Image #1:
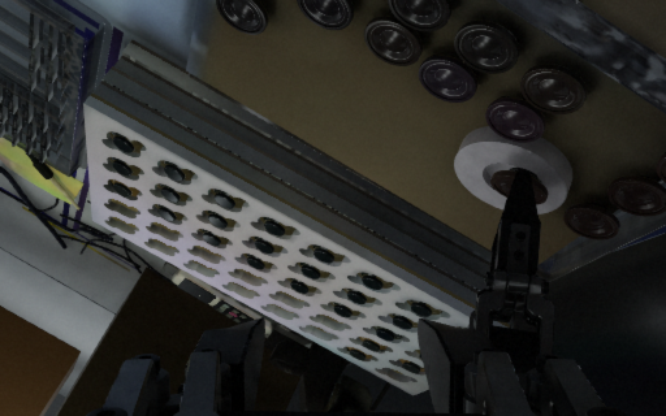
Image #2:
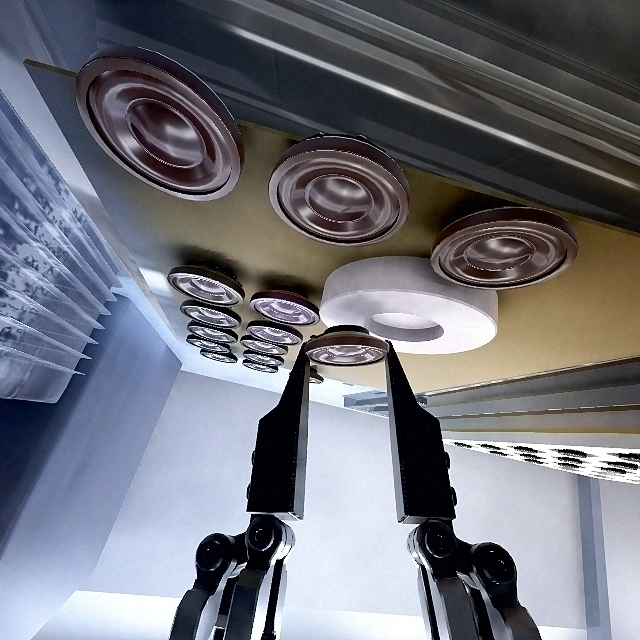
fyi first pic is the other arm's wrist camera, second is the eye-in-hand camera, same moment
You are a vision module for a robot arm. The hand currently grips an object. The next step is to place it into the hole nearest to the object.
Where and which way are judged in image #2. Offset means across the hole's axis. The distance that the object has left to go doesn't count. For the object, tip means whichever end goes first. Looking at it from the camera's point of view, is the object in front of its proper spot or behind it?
front
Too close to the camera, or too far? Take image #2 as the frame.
Too close.
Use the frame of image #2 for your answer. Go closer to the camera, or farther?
Farther.
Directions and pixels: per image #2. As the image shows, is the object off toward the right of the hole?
No
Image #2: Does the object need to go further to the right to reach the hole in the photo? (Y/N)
Y
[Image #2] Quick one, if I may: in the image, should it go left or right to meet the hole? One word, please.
right
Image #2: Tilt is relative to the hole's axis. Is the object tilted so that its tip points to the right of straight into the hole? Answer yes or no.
no
